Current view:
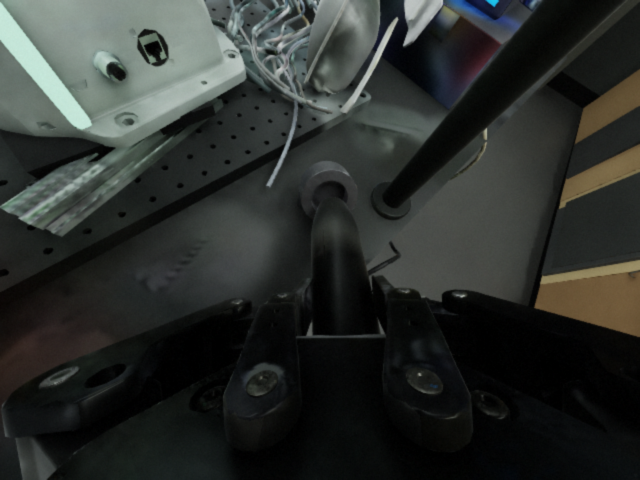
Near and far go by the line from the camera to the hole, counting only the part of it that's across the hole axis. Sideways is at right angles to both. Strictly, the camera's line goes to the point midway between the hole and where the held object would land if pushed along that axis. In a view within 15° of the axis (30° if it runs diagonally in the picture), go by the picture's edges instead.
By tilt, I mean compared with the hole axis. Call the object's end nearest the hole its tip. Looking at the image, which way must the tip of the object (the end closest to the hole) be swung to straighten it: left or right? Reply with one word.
left
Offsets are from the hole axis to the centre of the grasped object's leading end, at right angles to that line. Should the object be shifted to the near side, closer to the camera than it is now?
Yes
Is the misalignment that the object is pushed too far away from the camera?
Yes
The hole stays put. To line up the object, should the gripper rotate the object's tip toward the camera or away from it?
Rotate the tip 13.1° away from the camera.
